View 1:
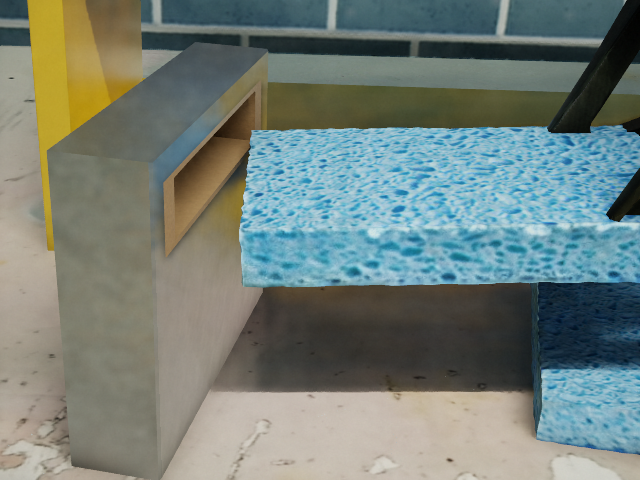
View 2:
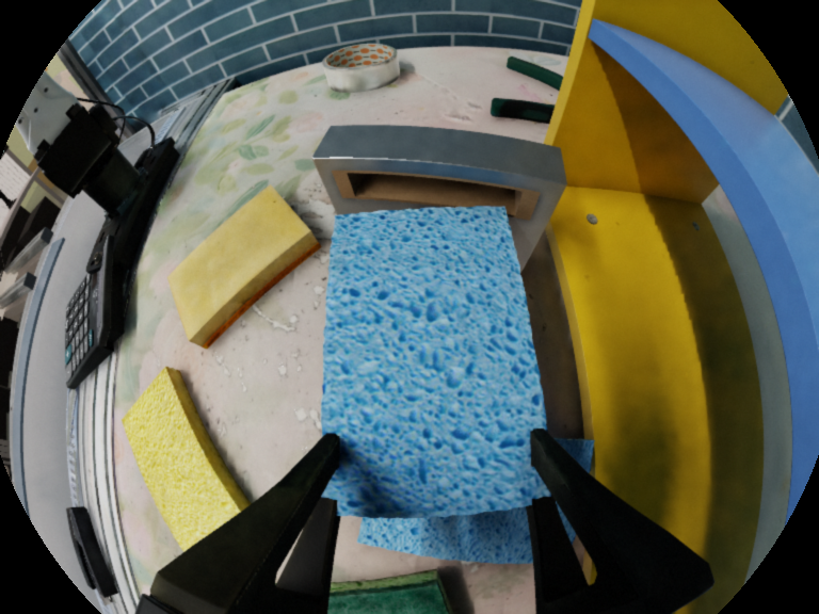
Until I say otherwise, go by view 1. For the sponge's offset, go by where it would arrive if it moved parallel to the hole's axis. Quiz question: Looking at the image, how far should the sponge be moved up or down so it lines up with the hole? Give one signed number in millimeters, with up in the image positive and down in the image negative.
+11.1 mm
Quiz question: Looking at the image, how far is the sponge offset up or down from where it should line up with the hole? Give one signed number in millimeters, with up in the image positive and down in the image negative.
-11.1 mm
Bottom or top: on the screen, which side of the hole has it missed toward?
bottom
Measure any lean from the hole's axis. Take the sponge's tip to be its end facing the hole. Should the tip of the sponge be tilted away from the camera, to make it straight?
Yes
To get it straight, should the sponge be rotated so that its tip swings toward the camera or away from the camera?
Away from the camera
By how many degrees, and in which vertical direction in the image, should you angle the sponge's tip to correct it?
7.3° up
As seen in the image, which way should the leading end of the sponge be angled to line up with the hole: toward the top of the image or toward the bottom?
top
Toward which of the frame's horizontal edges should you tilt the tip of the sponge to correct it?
Toward the top edge
